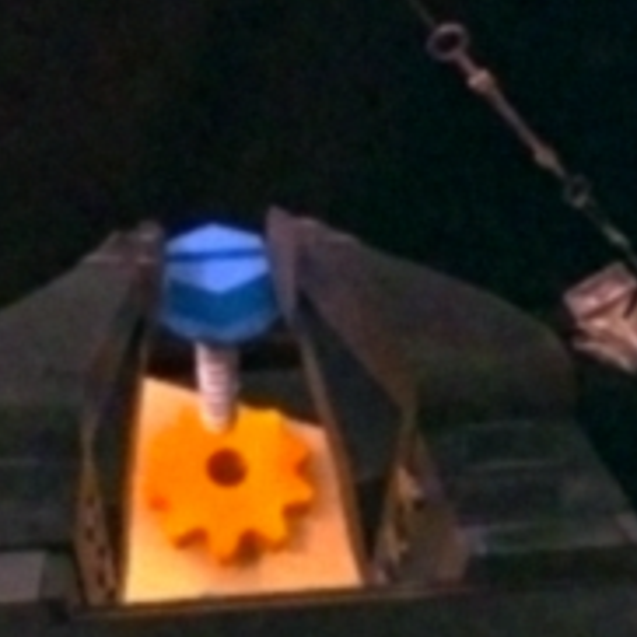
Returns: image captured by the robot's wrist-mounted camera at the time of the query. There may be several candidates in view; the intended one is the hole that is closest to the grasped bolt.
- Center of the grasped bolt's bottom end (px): [219, 420]
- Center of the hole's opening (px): [227, 467]
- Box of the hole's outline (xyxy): [206, 448, 249, 487]
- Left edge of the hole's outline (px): [206, 467]
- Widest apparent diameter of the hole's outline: 43 px
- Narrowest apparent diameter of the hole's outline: 39 px
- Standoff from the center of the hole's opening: 25.1 mm
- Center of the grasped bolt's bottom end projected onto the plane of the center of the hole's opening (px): [221, 467]
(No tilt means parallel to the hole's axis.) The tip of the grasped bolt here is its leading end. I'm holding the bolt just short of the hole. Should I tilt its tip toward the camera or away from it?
Away from the camera.
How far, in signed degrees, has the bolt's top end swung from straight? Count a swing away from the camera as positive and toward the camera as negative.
+5°
